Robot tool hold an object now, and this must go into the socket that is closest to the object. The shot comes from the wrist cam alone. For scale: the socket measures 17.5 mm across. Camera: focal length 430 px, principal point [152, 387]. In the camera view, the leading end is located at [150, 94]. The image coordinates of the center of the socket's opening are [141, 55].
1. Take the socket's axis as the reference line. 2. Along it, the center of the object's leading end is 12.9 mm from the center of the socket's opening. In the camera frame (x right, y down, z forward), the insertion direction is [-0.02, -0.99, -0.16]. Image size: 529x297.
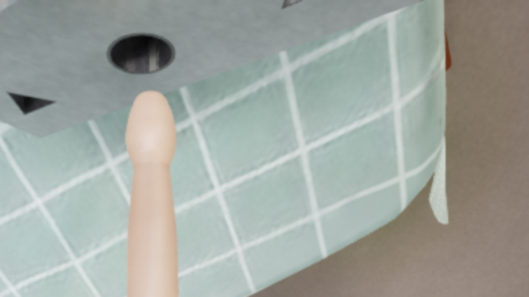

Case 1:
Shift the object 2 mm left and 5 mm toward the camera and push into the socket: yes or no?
No. That move goes the wrong way. Tilt the object's back end 3 degrees toward the camera, pivoting on its leading end. Move the object 2 mm left and 5 mm away from the camera. Then guide it straight in.
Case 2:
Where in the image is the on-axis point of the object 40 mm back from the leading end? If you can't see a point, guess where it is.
[152, 245]
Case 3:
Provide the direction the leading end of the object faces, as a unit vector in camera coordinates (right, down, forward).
[-0.01, -0.98, -0.21]
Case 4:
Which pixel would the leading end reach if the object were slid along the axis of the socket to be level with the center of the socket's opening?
[149, 43]
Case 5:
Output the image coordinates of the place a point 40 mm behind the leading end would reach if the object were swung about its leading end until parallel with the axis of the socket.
[153, 244]
